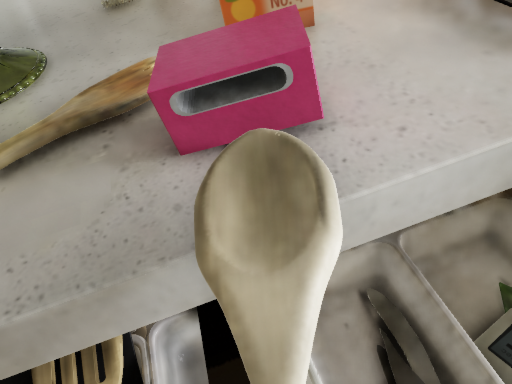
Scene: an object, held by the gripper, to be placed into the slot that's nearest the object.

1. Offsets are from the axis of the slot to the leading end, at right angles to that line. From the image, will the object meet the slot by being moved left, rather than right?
Yes
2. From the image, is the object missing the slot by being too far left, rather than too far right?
No
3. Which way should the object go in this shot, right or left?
It should go left.
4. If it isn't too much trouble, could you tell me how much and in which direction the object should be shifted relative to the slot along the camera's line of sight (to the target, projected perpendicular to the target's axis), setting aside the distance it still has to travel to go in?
1.7 mm toward the camera
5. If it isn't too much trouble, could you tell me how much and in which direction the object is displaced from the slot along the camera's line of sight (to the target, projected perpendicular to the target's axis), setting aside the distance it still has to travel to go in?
1.7 mm away from the camera
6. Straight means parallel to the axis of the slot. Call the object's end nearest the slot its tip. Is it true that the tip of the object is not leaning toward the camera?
No
